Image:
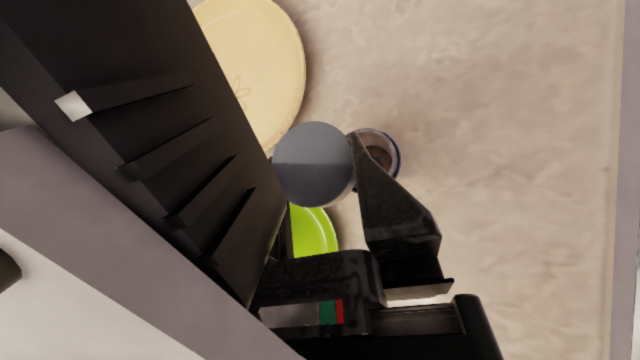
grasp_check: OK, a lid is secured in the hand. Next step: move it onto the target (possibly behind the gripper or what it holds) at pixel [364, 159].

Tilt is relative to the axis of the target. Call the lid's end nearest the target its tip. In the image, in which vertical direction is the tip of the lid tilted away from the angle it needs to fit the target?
Down

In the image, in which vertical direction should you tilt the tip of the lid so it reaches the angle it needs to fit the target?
Up

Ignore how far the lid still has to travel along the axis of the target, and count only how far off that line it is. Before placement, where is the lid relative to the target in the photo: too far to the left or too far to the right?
It's too far to the left.

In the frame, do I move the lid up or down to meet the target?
up

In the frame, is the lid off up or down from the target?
down

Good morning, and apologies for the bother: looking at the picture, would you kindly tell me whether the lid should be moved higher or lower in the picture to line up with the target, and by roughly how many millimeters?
Higher, by 6.5 mm
